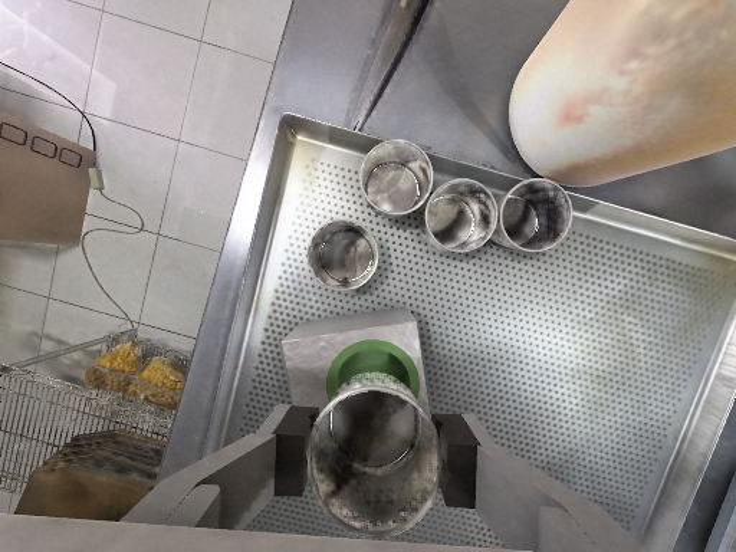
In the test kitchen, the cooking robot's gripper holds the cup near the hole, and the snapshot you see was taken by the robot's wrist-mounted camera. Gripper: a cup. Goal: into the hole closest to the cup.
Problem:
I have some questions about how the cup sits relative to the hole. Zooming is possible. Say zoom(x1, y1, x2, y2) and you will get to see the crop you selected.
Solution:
zoom(210, 270, 470, 530)
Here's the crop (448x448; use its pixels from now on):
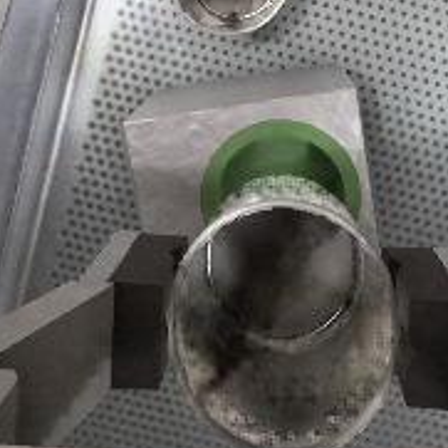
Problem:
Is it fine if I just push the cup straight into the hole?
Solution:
Not yet. Tilt the cup's tail end 11.9° further from the camera, pivoting on its leading end. Shift the cup 2.4 mm further from the camera. Then guide it straight in.
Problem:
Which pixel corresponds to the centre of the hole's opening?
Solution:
(280, 198)
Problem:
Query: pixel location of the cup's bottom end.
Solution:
(282, 256)
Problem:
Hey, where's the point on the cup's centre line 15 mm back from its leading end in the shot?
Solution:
(282, 295)
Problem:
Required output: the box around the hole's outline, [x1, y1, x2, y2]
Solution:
[216, 135, 345, 259]
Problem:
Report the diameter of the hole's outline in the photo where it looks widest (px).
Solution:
129
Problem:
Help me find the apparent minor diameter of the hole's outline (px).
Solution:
123
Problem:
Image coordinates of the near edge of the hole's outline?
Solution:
(278, 135)
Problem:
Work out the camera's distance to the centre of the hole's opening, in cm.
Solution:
13.4 cm
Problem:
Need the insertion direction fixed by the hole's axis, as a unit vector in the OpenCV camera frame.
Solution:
[0.00, -0.07, 1.00]
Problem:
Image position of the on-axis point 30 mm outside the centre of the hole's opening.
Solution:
(283, 270)
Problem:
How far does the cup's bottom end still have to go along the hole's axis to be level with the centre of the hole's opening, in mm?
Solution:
28.7 mm
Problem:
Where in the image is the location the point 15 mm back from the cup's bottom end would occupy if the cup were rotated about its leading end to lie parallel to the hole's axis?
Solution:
(284, 310)
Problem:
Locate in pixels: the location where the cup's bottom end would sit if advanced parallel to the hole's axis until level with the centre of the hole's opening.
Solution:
(279, 190)
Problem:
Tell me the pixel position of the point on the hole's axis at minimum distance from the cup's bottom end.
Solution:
(283, 265)
